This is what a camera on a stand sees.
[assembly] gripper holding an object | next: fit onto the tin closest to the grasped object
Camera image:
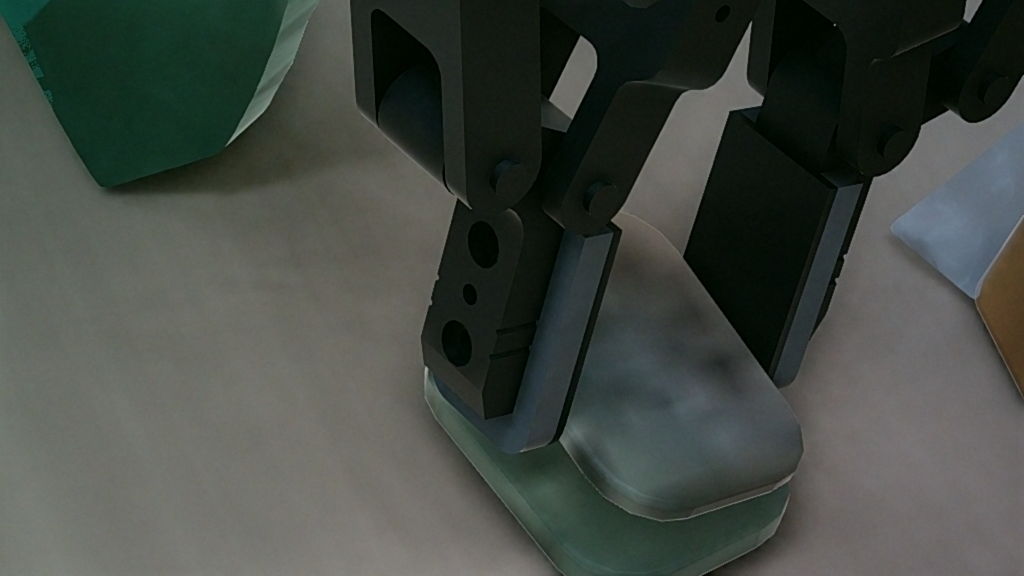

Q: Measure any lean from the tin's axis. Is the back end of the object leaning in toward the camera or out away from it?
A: away

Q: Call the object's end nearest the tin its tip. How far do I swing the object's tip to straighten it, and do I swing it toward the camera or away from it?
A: 6°, away from the camera

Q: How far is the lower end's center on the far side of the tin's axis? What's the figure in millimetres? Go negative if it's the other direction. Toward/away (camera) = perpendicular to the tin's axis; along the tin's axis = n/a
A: -0.7

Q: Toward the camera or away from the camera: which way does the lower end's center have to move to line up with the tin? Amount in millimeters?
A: 0.7 mm away

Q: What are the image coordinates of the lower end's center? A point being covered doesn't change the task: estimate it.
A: (625, 366)

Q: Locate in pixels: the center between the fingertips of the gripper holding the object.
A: (620, 356)

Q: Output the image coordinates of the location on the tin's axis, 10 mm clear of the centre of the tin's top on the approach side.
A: (622, 376)

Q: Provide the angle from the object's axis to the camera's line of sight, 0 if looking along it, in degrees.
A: 50

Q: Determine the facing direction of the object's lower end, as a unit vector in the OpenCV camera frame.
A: [-0.40, 0.65, 0.64]

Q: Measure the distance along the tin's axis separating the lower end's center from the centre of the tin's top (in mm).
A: 13.0

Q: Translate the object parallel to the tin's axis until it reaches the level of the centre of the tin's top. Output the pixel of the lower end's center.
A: (610, 424)
